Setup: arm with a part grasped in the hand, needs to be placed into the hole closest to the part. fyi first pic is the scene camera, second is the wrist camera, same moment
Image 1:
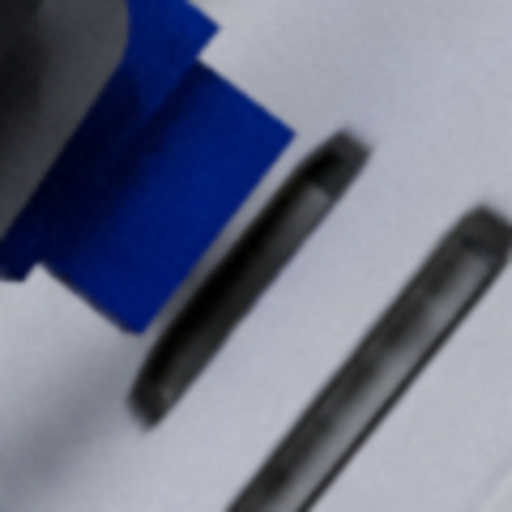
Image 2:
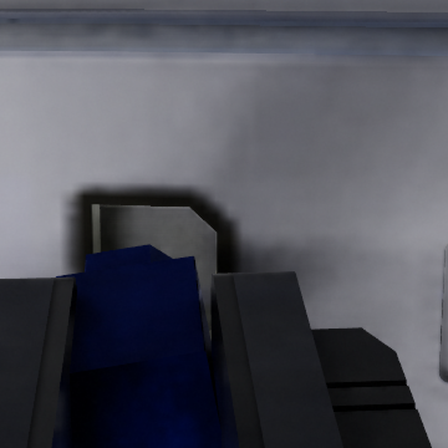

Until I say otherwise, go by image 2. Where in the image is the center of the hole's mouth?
(154, 307)

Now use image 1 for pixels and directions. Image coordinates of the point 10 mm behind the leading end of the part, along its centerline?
(89, 141)

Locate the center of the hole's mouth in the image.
(243, 273)

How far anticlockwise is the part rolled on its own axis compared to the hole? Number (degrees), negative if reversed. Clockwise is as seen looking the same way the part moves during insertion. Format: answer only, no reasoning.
9

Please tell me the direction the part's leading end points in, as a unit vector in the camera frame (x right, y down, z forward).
[0.78, 0.62, 0.11]

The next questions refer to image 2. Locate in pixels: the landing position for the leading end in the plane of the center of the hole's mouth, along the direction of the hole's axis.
(146, 312)

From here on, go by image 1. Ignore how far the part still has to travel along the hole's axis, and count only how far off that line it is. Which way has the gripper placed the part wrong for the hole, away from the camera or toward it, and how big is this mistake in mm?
Toward the camera, 0.7 mm.

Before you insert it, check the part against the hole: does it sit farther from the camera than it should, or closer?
Closer

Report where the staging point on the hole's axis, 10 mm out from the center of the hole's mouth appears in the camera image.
(127, 182)

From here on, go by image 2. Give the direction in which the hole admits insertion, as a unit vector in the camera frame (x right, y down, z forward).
[0.02, -0.29, 0.96]

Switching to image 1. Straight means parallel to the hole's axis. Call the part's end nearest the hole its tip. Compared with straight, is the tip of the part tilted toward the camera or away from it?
The tip is tilted 4° toward the camera.

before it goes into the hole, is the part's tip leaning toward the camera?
yes

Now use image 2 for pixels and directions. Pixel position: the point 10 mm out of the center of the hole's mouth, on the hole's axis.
(149, 358)

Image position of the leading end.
(144, 330)

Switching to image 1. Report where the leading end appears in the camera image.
(207, 235)

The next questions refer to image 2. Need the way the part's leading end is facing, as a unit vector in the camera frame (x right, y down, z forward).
[-0.05, -0.29, 0.95]

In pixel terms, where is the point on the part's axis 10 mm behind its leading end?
(147, 384)

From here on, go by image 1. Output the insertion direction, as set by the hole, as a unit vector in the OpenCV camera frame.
[0.78, 0.60, 0.19]

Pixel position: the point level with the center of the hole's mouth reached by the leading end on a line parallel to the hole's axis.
(250, 269)
